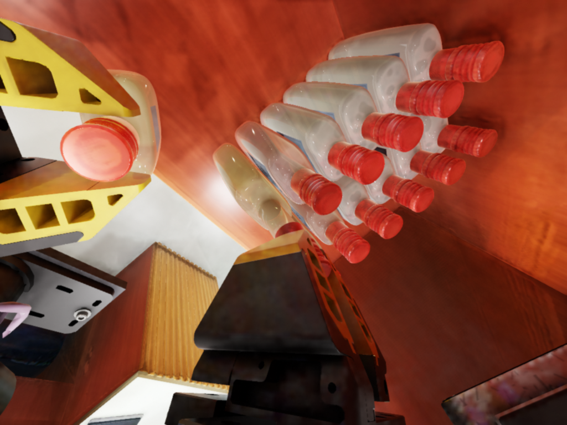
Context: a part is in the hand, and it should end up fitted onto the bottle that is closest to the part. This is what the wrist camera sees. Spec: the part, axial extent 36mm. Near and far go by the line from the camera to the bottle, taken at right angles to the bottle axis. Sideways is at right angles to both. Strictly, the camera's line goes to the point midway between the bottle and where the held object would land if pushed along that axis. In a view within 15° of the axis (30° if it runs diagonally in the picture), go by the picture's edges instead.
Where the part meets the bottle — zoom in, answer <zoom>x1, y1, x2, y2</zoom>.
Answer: <zoom>240, 180, 340, 280</zoom>
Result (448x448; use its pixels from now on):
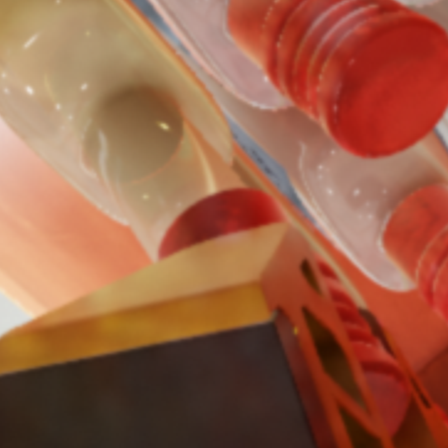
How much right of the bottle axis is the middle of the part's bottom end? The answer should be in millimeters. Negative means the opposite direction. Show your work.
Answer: Leading end at (221, 241), bottle at (203, 228)
Gap along the axis ≈ 4.0 mm
Pushed straight on, it lands at (210, 227)
Its miss has a component of 6.2 px right
Scale that way ≈ 6.59 px/mm
Offset = 6.2 / 6.59 = 0.9 mm
So: +0.9
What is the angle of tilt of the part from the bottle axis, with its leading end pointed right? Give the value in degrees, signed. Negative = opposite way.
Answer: +5
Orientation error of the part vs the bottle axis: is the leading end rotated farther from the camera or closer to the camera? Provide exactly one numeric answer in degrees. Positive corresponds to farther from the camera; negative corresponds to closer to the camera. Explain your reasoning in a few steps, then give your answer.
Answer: Leading end at (221, 241)
10 mm back along its center line: (248, 286)
If it were straight, that would be at (250, 279)
The difference has a component of 4.2 px farther from the camera
At about 5.07 px/mm, that's 4.2 / 5.07 = 0.8 mm
Its back end leans asin(0.8 / 10) = 5° that way, so its leading end points closer to the camera
So: -5
